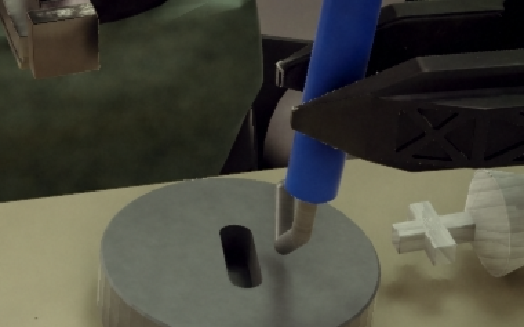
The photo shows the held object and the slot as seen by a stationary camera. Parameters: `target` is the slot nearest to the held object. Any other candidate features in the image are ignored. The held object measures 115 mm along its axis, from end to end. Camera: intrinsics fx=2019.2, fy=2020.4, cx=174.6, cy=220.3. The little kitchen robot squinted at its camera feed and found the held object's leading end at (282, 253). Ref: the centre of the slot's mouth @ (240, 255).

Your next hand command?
Swing the held object's upper end 4° left, pivoting on its leading end. Shift the held object 10.3 mm left. Then push it straight in.
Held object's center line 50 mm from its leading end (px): (318, 85)
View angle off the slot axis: 54°
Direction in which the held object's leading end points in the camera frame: [-0.14, 0.80, 0.58]
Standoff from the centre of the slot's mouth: 3.2 mm
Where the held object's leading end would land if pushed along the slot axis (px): (280, 263)
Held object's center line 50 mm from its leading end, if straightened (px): (304, 83)
